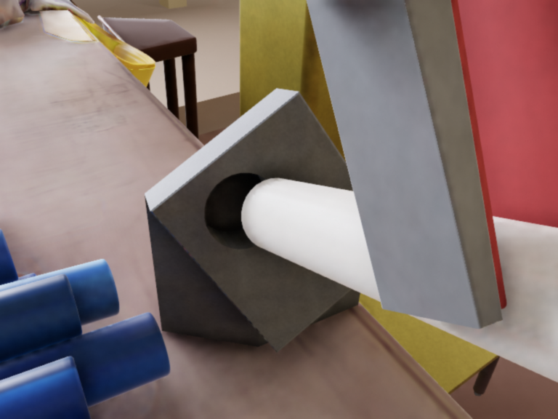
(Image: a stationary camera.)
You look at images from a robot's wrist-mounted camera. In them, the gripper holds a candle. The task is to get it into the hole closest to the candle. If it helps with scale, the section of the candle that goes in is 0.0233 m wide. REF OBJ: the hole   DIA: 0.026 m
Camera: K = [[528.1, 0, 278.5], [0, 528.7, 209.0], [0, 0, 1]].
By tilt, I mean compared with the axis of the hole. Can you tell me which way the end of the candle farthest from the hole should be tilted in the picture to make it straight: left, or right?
Left

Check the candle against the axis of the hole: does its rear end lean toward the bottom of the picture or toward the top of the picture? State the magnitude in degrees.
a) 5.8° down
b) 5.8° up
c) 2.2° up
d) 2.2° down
b

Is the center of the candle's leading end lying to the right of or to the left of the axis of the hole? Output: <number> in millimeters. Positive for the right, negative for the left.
8.4

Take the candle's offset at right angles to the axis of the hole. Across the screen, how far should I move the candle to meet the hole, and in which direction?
8.4 mm to the left
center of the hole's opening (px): (243, 211)
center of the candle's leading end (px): (272, 213)
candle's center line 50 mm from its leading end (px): (366, 243)
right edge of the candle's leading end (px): (304, 209)
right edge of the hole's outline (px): (281, 208)
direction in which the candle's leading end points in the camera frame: [-0.47, -0.14, 0.87]
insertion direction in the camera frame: [-0.31, -0.25, 0.92]
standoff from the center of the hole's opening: 5.5 mm
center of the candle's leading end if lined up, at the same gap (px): (247, 216)
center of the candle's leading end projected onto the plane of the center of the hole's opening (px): (268, 209)
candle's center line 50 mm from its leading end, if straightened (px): (335, 268)
